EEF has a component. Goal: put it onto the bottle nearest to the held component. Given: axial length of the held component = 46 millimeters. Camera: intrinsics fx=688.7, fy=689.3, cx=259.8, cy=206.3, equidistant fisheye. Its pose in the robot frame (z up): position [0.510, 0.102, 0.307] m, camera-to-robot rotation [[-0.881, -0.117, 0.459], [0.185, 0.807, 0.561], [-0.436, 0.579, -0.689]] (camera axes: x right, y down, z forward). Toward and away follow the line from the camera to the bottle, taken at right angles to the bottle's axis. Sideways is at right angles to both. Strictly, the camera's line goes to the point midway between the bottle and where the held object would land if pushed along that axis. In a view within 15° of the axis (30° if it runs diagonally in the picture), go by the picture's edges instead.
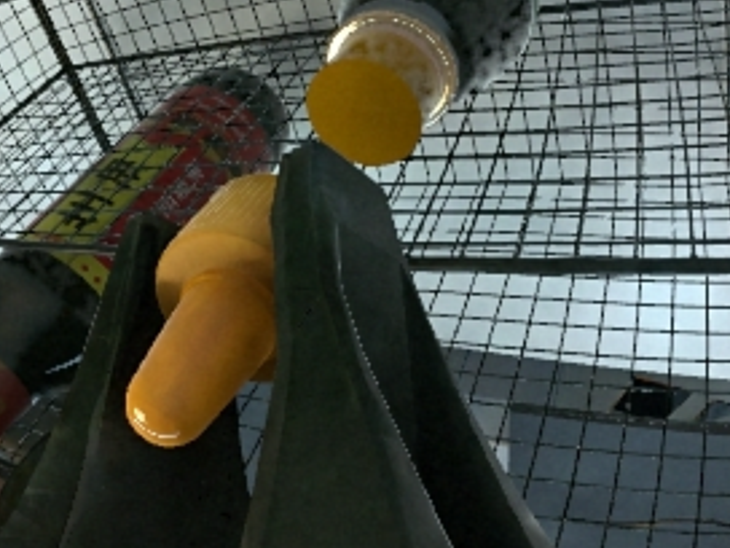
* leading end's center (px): (280, 250)
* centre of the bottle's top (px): (362, 114)
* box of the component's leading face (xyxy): [203, 171, 364, 321]
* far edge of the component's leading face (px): (244, 302)
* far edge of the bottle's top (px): (336, 154)
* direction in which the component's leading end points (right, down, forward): [0.39, -0.46, 0.80]
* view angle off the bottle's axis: 35 deg
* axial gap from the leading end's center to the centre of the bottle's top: 34.1 mm
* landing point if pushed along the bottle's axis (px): (347, 150)
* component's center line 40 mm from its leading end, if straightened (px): (163, 423)

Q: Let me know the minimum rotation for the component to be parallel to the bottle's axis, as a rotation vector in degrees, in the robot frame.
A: [-9, 5, 0]

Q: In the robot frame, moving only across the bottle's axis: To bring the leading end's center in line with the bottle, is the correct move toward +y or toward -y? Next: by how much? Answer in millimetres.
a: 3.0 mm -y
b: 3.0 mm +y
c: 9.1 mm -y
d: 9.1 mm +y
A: c

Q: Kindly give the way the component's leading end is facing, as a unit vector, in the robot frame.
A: [0.08, 0.15, -0.99]

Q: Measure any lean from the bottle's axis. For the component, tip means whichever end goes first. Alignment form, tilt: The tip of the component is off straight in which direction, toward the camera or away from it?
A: The tip is off straight by 10° away from the camera.

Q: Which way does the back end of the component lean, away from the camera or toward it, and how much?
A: Toward the camera, 10 degrees.

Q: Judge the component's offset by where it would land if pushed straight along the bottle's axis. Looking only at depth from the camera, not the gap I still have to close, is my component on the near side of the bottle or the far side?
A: It's on the far side.

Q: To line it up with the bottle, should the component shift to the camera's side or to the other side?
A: the camera's side
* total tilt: 10 deg
